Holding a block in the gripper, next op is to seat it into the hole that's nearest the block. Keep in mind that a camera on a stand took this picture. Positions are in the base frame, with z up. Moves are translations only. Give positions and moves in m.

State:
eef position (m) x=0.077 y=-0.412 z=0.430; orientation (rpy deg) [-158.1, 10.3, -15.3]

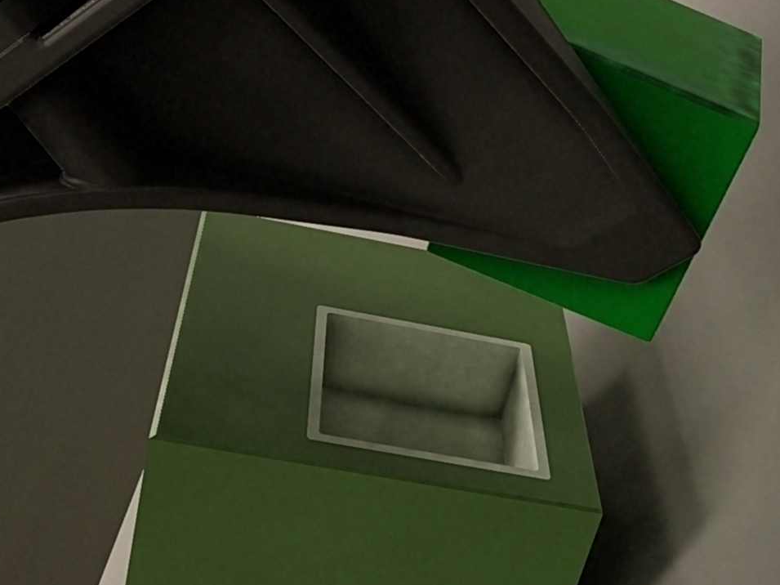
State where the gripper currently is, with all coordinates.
x=0.077 y=-0.412 z=0.430

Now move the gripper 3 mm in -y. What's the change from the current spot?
x=0.000 y=-0.003 z=0.000
